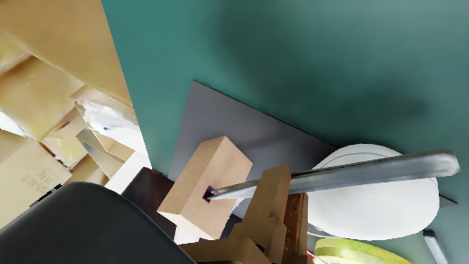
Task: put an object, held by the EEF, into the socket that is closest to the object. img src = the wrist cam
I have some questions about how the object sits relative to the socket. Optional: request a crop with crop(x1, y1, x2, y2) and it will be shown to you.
crop(170, 140, 270, 240)
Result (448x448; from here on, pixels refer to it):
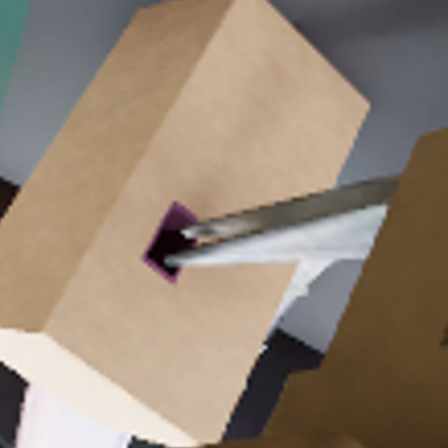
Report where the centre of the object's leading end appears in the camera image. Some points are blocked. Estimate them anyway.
[176, 244]
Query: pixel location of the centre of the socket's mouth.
[173, 241]
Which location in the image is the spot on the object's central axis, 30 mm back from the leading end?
[309, 226]
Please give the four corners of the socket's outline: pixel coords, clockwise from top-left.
[173, 204], [200, 227], [173, 278], [145, 256]
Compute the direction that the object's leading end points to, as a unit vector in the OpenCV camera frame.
[-0.70, 0.27, 0.66]
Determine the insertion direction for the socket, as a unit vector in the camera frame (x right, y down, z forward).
[-0.66, 0.19, 0.73]
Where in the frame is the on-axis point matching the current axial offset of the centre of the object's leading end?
[175, 241]
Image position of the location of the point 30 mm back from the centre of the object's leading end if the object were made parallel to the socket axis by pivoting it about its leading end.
[300, 247]
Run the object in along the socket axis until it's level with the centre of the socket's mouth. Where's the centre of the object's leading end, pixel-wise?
[174, 244]
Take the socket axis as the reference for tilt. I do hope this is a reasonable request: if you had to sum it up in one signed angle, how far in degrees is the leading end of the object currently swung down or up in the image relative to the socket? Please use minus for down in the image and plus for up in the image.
-5.7°
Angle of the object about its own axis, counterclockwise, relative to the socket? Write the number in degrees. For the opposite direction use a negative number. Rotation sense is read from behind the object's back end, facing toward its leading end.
-11.0
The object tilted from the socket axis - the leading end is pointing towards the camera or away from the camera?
Towards
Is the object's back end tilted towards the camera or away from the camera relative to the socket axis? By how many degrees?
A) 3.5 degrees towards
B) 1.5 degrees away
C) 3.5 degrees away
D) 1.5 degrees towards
C
